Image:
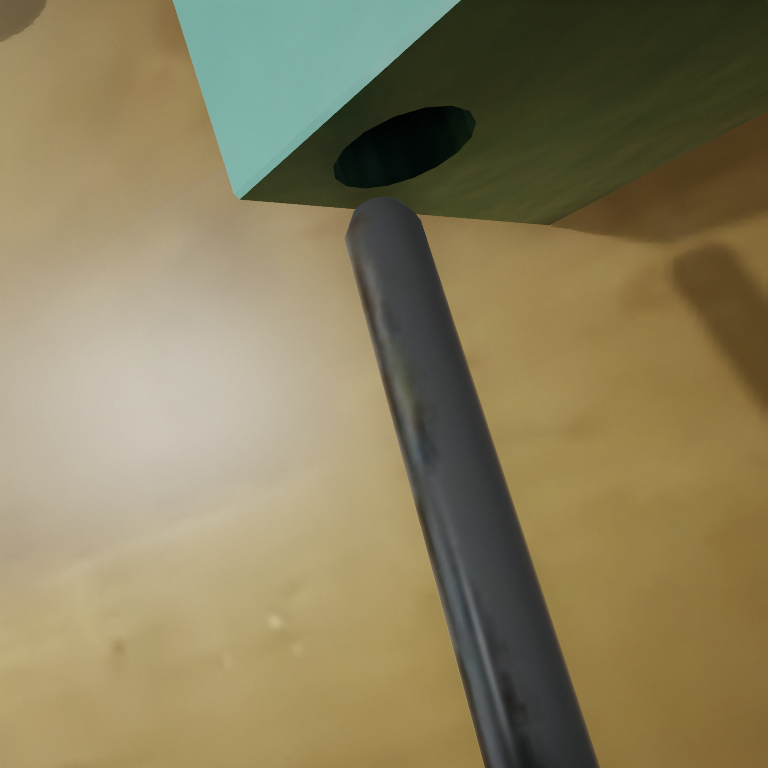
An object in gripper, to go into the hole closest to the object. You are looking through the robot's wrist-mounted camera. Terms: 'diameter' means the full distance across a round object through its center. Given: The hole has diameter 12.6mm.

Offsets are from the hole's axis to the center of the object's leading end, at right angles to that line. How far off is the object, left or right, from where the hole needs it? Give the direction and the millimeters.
4.0 mm left
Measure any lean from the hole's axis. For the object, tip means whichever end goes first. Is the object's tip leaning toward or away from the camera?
It's leaning away from the camera.
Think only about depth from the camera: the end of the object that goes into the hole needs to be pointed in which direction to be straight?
Toward the camera
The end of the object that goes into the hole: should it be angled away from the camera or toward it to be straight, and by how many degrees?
Toward the camera, 16.4°
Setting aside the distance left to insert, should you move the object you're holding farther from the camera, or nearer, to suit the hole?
Nearer
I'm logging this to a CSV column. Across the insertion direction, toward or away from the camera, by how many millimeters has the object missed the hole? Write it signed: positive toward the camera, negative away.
-3.8
